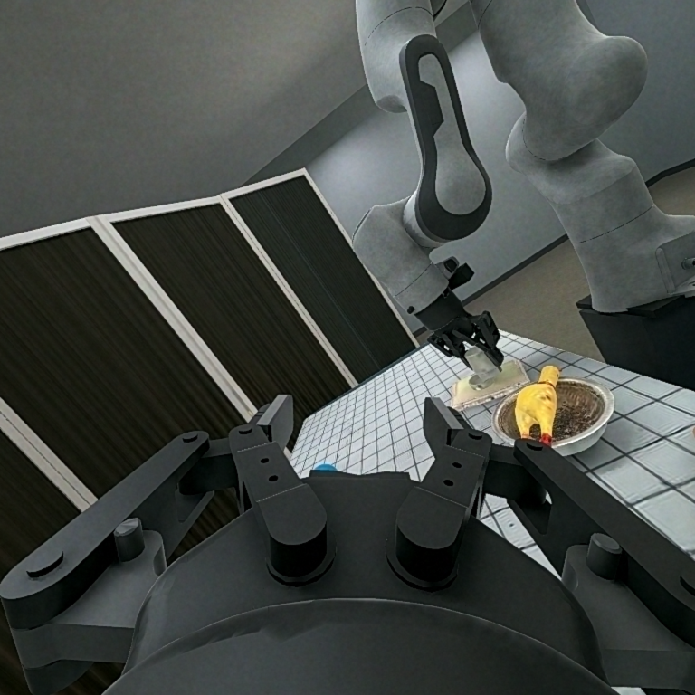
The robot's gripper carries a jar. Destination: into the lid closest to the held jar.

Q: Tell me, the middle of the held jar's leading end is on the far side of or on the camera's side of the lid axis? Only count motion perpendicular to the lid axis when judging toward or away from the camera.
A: Camera's side
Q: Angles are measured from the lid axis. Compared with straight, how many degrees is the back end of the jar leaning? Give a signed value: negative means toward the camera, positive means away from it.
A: +6°
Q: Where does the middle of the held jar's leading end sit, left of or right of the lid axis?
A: Right
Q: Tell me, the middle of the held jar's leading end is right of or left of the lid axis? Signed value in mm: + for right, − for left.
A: 21.5
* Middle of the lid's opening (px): (479,377)
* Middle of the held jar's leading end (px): (490,373)
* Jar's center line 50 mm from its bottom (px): (477,350)
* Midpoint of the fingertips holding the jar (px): (486,363)
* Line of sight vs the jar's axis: 69°
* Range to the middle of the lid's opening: 60.6 cm
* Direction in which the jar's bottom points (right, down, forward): [0.54, 0.84, 0.05]
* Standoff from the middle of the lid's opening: 7.5 mm
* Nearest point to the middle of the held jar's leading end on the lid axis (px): (477,374)
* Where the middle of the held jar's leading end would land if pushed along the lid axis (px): (492,376)
